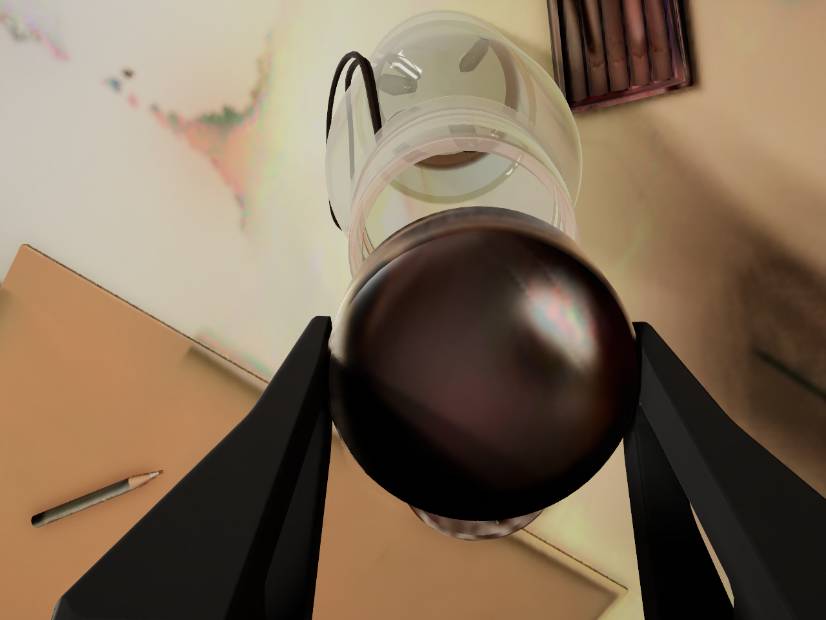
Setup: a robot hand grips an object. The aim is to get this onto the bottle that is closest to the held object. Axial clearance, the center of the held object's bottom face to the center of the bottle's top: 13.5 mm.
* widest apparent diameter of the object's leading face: 283 px
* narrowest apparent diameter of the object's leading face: 266 px
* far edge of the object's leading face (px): (494, 472)
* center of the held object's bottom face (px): (476, 345)
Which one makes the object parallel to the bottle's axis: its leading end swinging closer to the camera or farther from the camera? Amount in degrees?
closer, 4.3°
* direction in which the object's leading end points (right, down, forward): [0.02, -0.28, 0.96]
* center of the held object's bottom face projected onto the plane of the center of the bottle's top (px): (473, 319)
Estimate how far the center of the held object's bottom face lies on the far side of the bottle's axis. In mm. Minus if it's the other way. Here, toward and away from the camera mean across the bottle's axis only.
+14.2
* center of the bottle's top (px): (464, 254)
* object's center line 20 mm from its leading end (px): (482, 383)
